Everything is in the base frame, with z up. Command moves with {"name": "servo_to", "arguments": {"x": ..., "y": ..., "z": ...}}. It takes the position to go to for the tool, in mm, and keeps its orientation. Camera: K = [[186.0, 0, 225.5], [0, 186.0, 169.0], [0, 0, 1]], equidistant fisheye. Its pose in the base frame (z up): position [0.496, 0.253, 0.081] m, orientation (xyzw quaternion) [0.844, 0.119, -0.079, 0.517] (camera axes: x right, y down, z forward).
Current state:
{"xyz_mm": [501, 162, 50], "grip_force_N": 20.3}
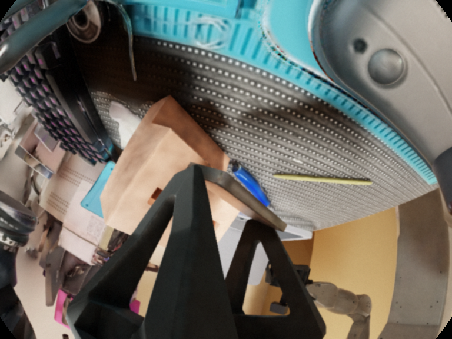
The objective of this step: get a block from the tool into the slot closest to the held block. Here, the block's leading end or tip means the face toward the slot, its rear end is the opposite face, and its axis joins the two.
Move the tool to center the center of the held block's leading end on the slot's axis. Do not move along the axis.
{"name": "servo_to", "arguments": {"x": 498, "y": 151, "z": 70}}
